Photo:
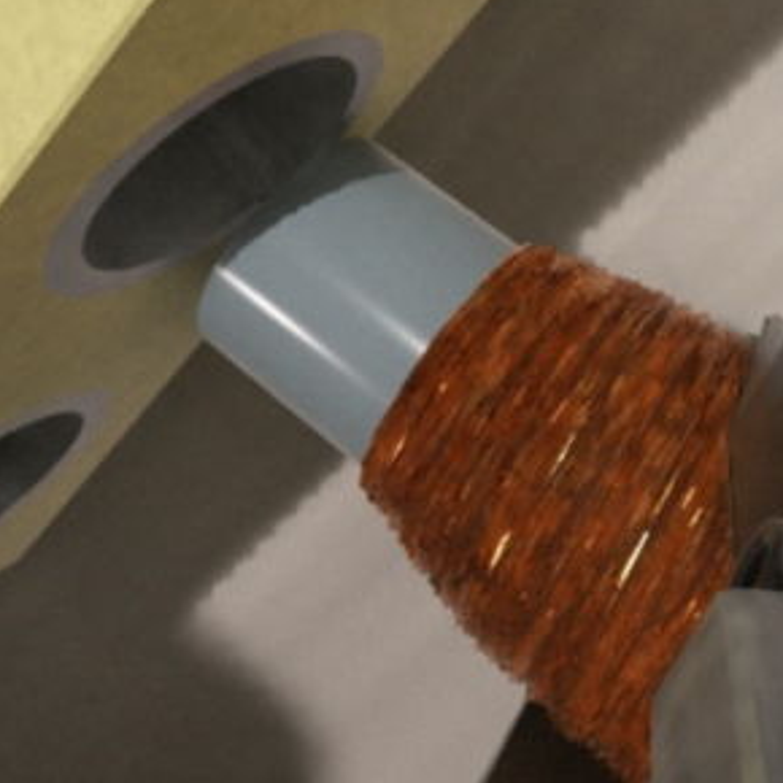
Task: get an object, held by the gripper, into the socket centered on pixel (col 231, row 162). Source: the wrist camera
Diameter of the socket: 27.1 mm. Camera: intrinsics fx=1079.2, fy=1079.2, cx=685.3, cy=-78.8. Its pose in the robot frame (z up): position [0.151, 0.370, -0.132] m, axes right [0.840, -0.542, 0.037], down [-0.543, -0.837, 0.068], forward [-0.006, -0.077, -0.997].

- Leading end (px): (293, 236)
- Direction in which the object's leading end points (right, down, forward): [-0.83, -0.50, 0.24]
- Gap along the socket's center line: 4 mm
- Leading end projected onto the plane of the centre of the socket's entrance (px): (273, 210)

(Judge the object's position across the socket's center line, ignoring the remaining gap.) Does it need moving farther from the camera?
No.

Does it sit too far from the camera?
Yes.

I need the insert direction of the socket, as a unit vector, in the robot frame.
[-0.21, 0.92, -0.32]

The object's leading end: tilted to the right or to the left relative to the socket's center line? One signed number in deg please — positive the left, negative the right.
11

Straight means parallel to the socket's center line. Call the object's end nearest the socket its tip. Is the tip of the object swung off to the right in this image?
No.

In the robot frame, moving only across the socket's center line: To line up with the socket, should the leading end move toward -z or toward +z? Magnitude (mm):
+z, 16 mm

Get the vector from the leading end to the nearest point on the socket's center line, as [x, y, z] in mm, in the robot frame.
[7.1, 7.3, 16.2]

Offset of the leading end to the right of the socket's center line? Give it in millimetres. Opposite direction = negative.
0

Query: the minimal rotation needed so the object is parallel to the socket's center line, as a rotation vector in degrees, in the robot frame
[1, -4, -12]

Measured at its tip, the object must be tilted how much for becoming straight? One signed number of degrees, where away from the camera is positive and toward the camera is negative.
-6°

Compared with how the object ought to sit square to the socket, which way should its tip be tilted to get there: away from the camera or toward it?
Toward it
